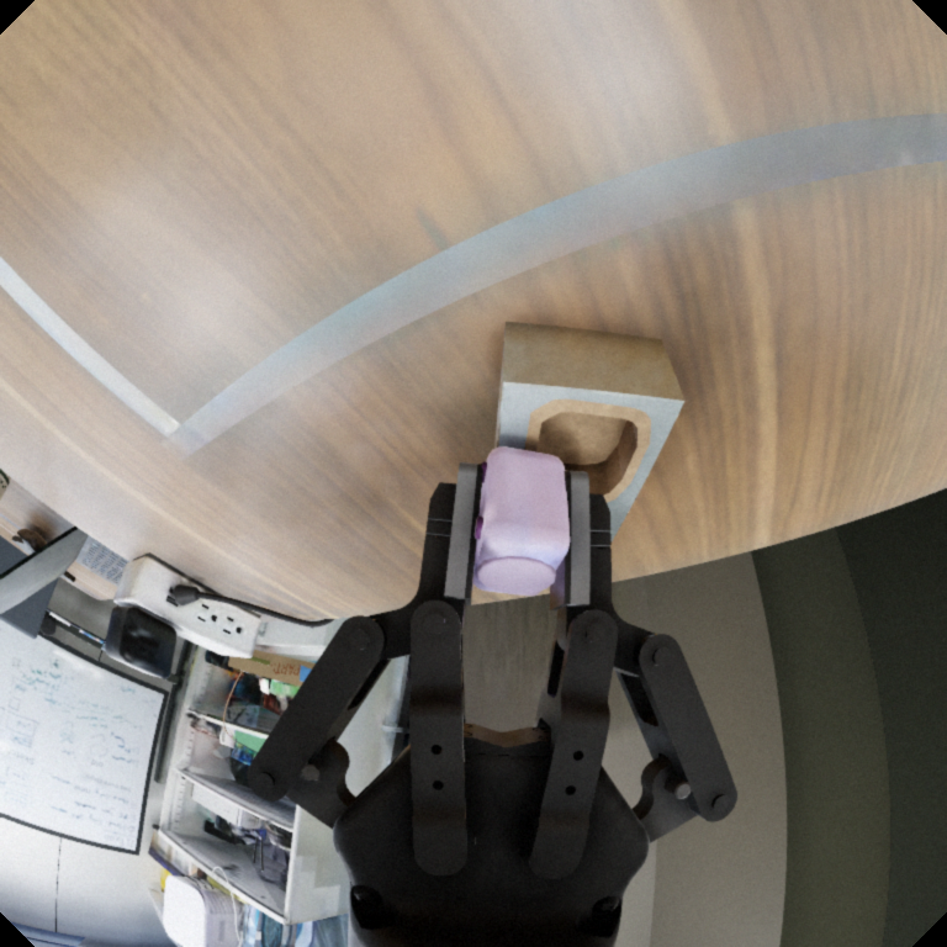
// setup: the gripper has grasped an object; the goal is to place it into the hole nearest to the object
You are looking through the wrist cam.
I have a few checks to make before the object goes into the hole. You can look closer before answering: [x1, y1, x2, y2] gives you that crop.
[340, 270, 770, 700]
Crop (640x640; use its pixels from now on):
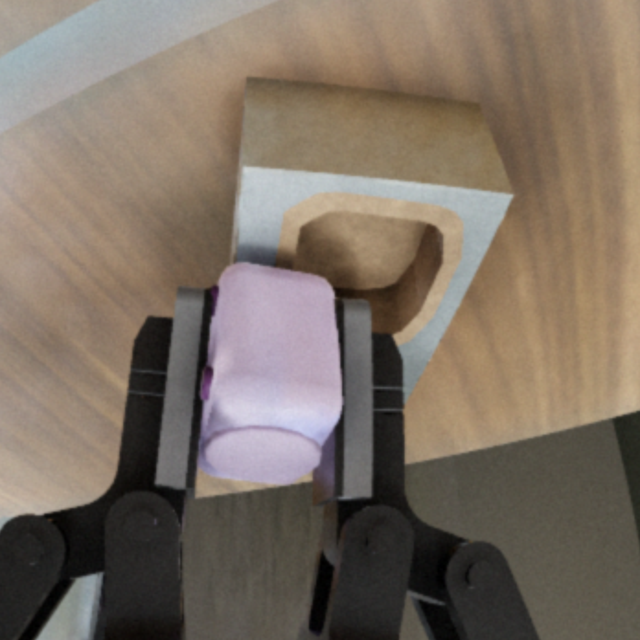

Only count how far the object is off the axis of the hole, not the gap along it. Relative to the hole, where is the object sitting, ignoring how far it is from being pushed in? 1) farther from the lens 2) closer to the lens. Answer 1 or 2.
1

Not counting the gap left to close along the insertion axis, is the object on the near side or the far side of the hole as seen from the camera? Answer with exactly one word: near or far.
far

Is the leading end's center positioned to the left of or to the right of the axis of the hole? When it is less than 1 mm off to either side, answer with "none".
Left

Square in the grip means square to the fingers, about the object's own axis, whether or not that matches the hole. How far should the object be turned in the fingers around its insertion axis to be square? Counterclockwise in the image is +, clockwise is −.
6°

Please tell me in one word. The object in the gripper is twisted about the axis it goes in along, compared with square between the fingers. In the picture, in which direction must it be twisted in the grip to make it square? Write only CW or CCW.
CCW

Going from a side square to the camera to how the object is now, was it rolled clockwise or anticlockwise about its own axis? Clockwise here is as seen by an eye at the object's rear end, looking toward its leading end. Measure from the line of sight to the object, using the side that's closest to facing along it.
Clockwise
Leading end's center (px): [265, 311]
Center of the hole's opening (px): [362, 282]
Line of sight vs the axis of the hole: 51°
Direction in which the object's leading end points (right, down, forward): [0.07, -0.77, 0.63]
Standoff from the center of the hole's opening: 5 mm
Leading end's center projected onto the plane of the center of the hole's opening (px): [265, 291]
